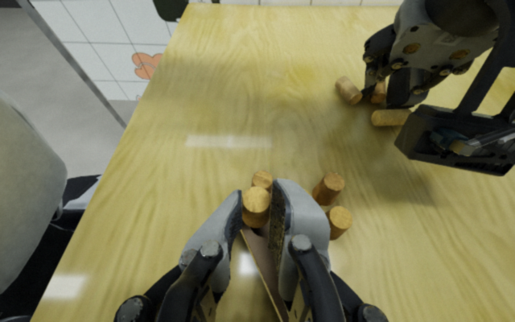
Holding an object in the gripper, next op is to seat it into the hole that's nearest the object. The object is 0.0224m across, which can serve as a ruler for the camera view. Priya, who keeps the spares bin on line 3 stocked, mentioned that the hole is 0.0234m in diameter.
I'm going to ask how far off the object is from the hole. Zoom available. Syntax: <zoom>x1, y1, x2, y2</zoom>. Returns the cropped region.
<zoom>210, 170, 310, 270</zoom>
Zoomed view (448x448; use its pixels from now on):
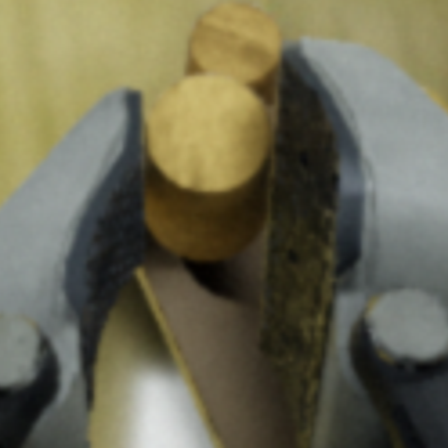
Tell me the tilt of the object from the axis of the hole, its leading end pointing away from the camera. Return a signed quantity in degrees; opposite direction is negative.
1
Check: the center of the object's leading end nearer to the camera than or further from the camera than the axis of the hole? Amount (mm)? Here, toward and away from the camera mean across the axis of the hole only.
5 mm further
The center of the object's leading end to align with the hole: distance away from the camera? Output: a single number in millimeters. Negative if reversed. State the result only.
-5
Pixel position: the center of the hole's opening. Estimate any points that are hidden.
(244, 229)
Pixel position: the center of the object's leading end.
(206, 193)
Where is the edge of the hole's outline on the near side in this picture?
(239, 302)
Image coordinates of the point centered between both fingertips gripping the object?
(208, 103)
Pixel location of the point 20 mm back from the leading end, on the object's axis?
(207, 154)
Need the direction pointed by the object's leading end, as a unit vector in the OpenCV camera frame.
[-0.02, 0.53, 0.85]
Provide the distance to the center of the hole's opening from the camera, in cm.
15.2 cm
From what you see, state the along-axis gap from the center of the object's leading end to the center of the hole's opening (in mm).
2
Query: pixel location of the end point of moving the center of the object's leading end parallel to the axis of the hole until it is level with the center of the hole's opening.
(206, 198)
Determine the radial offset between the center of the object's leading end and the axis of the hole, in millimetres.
8
